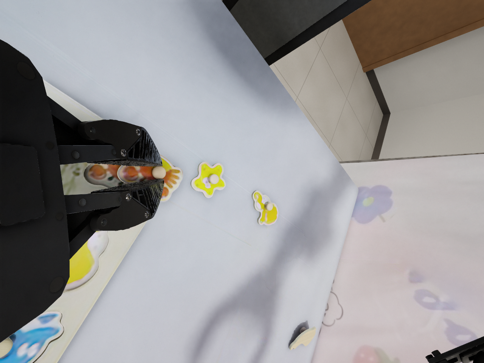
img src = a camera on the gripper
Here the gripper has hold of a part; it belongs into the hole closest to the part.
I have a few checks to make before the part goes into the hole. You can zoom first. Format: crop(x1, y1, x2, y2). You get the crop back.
crop(60, 80, 240, 260)
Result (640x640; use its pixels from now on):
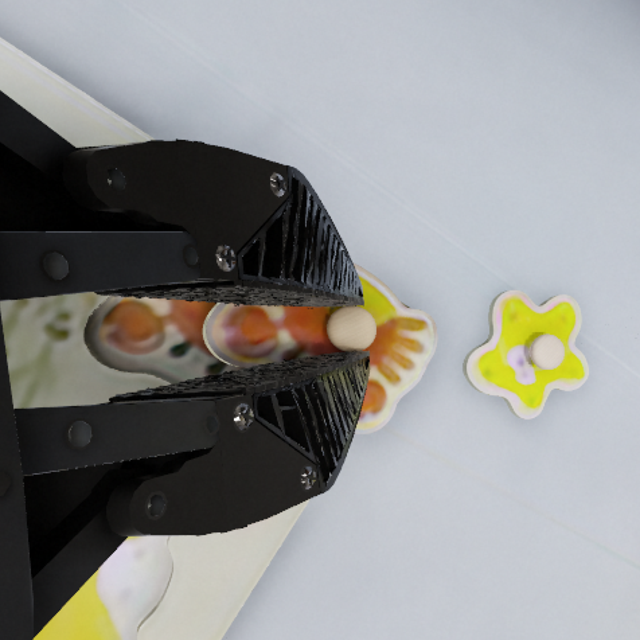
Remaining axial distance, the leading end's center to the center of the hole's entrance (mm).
Unclear when looking along the axis: probably 0 to 17 mm. A side view would settle it.
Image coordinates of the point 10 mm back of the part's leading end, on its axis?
x=342, y=333
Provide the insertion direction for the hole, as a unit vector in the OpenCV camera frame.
[-0.60, -0.02, 0.80]
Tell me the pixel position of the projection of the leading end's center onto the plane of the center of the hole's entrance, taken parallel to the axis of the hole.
x=320, y=334
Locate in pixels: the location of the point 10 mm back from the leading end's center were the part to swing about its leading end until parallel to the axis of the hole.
x=337, y=333
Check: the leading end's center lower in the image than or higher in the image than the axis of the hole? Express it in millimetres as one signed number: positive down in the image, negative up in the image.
-0.4
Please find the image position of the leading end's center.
x=329, y=333
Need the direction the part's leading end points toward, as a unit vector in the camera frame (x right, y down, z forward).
[-0.69, -0.02, 0.72]
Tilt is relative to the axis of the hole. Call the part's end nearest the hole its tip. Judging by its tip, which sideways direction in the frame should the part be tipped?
Right
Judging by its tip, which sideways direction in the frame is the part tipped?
Left
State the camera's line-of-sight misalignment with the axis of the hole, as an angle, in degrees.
5.5 deg
